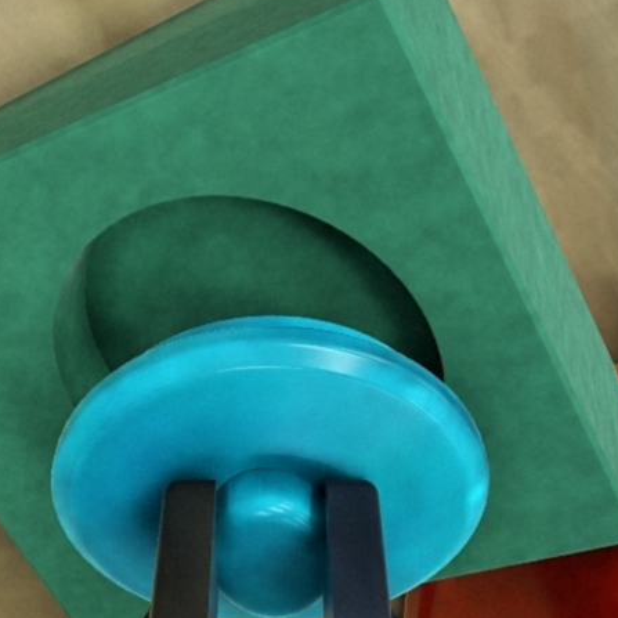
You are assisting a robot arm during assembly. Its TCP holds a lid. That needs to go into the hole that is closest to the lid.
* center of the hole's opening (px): (241,373)
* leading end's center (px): (268,441)
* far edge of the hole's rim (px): (185,506)
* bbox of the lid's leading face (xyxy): [92, 311, 443, 548]
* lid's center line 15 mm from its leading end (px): (268,528)
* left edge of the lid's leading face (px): (95,405)
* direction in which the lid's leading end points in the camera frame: [0.00, -0.67, 0.75]
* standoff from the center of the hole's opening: 14.7 mm
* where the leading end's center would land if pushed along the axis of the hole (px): (293,379)
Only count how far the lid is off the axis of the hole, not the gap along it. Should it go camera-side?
No.
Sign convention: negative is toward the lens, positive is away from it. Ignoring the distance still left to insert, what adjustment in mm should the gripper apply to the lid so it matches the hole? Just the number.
2.9
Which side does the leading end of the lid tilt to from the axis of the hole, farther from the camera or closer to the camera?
closer
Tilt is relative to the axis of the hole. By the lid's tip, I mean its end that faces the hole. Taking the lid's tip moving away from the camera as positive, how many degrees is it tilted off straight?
-3°
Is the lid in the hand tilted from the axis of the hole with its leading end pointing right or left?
left
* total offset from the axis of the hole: 7.8 mm
